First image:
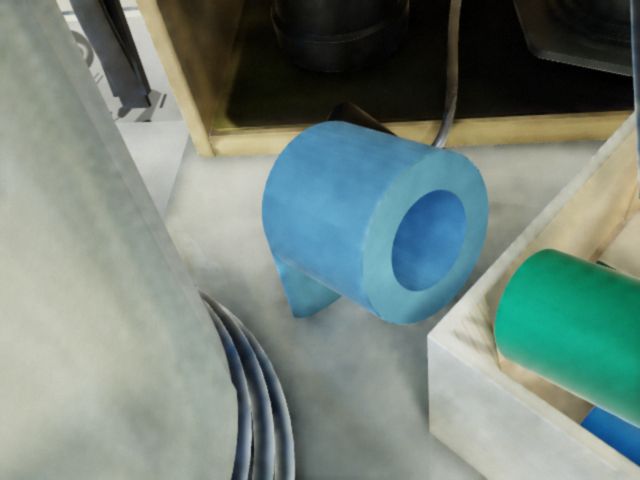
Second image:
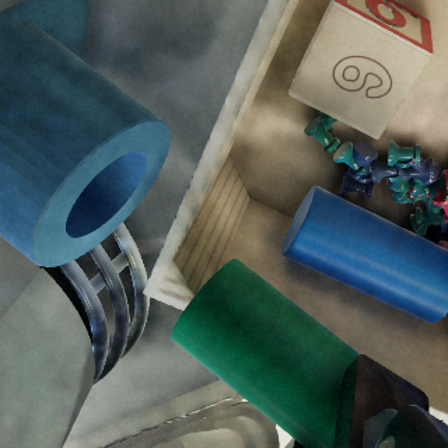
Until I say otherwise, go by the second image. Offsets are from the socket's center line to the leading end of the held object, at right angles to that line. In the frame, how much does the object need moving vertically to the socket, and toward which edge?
5.9 mm, toward the top edge
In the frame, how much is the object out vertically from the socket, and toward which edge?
5.9 mm, toward the bottom edge
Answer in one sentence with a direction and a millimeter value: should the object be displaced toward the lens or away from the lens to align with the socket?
It should be displaced 3.6 mm toward the lens.
